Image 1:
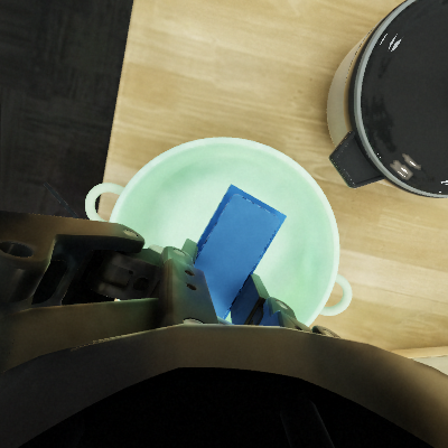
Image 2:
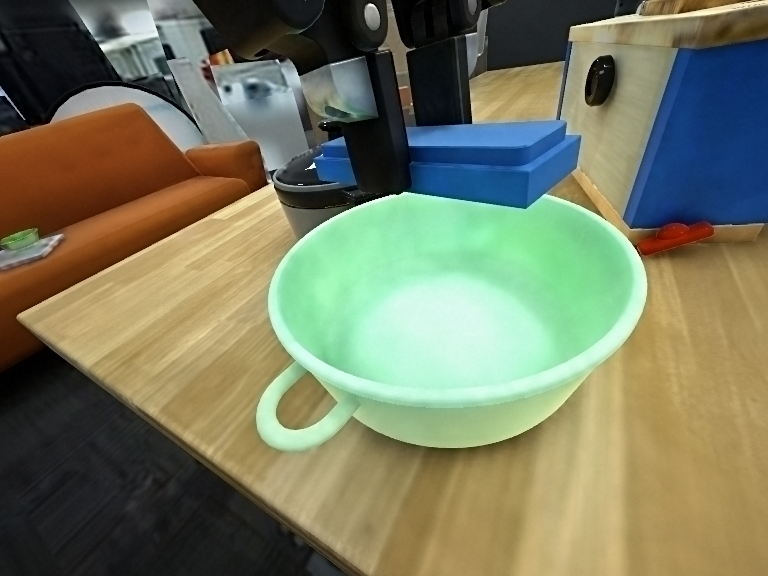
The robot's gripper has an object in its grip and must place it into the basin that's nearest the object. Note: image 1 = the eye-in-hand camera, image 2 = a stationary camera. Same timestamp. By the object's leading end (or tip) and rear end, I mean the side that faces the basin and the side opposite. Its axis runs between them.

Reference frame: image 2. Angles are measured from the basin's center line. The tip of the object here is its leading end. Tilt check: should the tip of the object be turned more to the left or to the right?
left
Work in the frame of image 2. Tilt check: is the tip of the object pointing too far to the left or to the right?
right
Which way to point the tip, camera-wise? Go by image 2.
Away from the camera.
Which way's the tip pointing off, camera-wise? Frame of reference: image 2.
Toward the camera.
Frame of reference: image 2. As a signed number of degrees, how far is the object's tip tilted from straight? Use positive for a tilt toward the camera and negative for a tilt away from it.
+1.8°
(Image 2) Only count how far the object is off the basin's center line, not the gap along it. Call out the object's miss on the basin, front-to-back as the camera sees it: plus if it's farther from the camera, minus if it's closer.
-5.2 mm
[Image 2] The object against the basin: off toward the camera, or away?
toward the camera
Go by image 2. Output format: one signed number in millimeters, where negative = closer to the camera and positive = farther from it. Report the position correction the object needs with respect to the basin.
5.2
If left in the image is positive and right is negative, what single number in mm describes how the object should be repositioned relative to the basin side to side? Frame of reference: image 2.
-3.2 mm
